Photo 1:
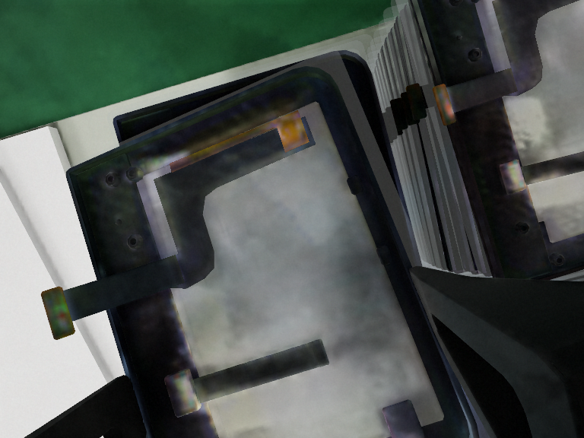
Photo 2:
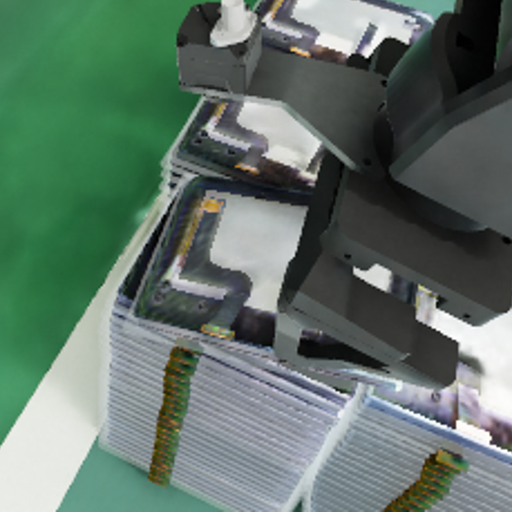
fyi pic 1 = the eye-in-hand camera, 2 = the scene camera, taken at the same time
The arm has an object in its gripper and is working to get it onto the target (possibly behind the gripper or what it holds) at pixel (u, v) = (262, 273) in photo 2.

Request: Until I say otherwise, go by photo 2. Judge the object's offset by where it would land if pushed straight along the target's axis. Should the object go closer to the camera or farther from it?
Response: Farther
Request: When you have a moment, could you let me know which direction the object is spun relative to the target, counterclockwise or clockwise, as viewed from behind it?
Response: Counterclockwise
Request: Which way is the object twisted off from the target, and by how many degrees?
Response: Counterclockwise, 6°
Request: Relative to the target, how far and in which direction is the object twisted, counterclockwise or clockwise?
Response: It's twisted 6° counterclockwise.
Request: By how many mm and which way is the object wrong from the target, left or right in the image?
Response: 10 mm right
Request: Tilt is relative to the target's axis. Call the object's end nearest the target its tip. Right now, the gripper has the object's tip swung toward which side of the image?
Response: Right
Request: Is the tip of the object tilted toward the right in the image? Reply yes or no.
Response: yes
